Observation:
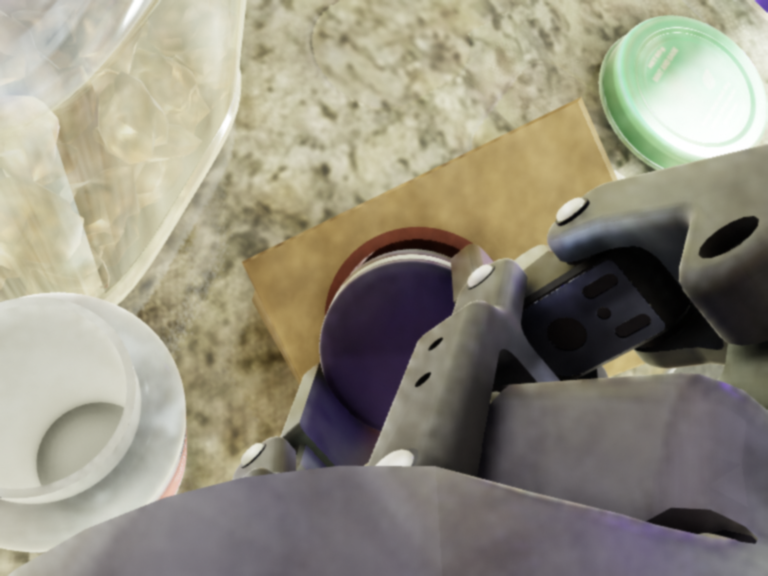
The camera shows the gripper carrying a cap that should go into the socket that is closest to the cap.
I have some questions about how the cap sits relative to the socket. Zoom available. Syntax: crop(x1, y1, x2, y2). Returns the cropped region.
crop(300, 180, 630, 510)
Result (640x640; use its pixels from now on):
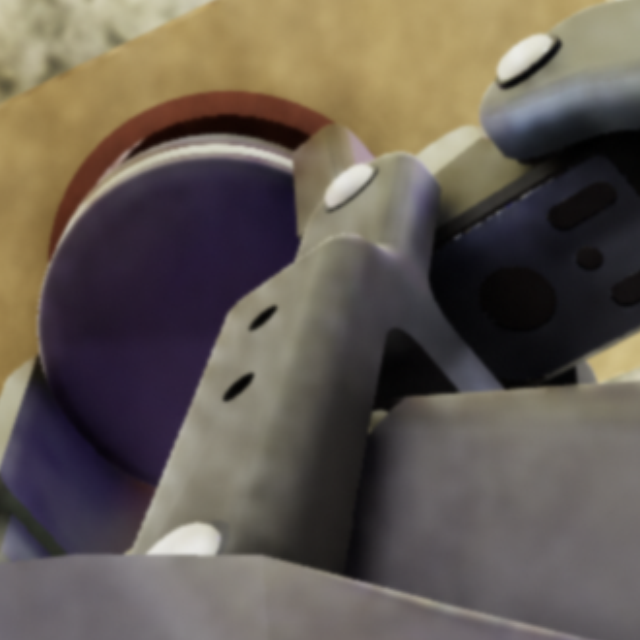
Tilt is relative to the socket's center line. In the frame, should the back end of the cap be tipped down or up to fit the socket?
up
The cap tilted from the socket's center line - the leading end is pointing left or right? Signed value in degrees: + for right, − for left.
-8
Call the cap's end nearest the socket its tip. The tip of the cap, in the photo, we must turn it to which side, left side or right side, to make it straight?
right
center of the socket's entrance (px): [231, 281]
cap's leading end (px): [218, 296]
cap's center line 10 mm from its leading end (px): [216, 324]
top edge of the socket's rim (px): [232, 115]
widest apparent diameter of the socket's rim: 334 px
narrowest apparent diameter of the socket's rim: 319 px
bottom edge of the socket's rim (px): [229, 440]
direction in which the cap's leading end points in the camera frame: [0.06, -0.26, 0.96]
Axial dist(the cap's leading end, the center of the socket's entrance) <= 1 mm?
no
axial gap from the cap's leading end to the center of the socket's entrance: 9.4 mm
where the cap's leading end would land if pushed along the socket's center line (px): [230, 278]
